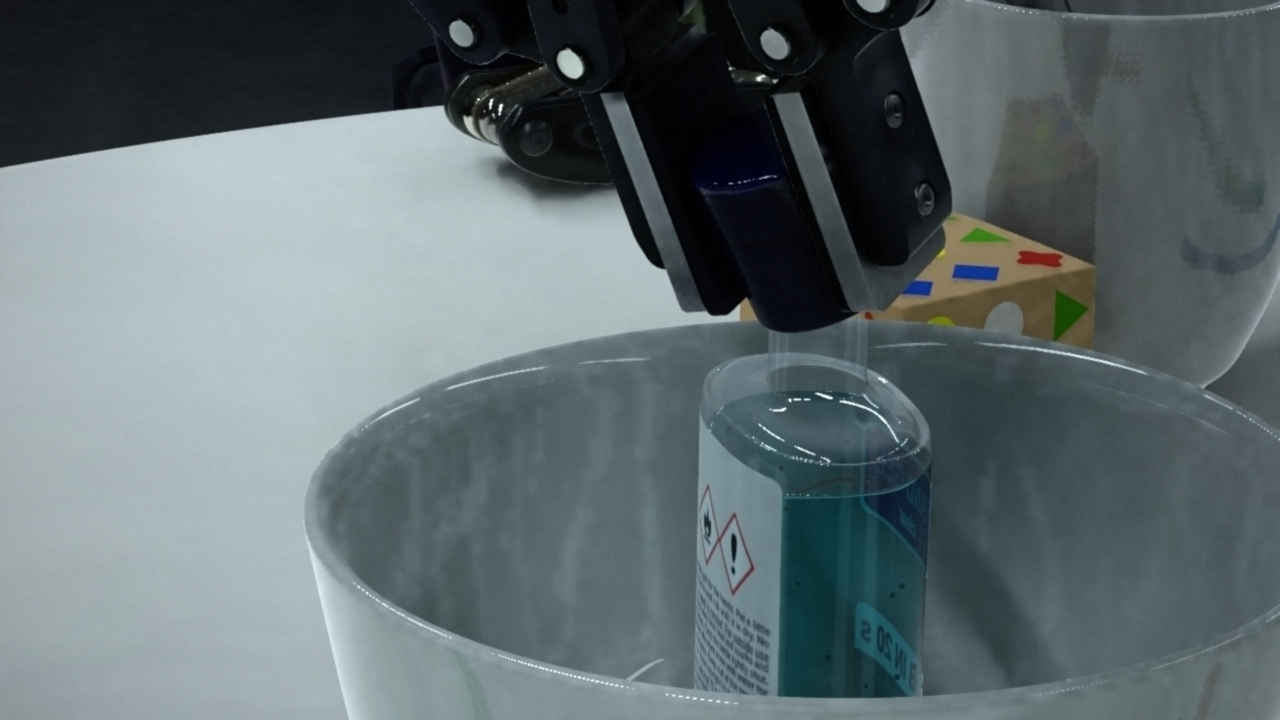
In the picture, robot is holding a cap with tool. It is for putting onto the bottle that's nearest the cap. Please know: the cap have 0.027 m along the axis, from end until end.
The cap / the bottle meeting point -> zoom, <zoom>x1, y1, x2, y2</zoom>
<zoom>640, 20, 1130, 510</zoom>
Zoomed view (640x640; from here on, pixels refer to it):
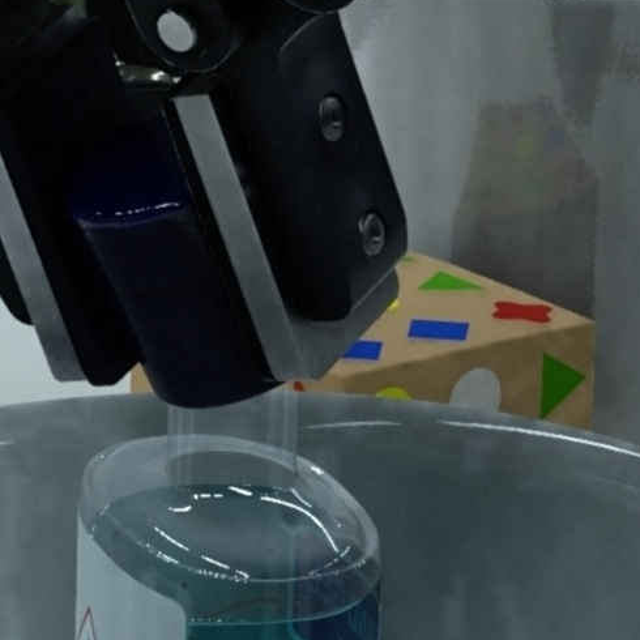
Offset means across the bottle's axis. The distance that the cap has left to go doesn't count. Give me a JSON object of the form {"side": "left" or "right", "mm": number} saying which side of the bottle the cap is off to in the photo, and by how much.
{"side": "right", "mm": 2}
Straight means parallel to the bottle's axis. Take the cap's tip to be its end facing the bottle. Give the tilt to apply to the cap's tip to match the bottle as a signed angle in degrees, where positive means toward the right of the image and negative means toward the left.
-23°
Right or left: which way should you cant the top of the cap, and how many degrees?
Right, 23 degrees
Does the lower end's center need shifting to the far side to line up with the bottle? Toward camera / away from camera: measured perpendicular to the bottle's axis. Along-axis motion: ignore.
no
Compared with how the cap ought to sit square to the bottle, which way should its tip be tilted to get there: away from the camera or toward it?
Toward it
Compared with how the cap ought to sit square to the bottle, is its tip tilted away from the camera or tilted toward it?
Away from the camera
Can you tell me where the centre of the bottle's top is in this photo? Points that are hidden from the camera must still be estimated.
[229, 470]
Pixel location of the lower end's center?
[248, 348]
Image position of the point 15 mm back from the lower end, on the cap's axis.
[199, 241]
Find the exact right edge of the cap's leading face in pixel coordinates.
[345, 316]
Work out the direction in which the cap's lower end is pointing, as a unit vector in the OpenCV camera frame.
[0.39, 0.80, 0.46]
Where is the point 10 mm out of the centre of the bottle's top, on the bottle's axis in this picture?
[231, 389]
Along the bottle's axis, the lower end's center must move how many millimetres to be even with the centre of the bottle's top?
14 mm
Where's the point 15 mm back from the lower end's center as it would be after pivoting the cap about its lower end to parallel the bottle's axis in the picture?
[251, 223]
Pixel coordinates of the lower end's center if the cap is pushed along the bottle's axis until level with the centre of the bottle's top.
[244, 466]
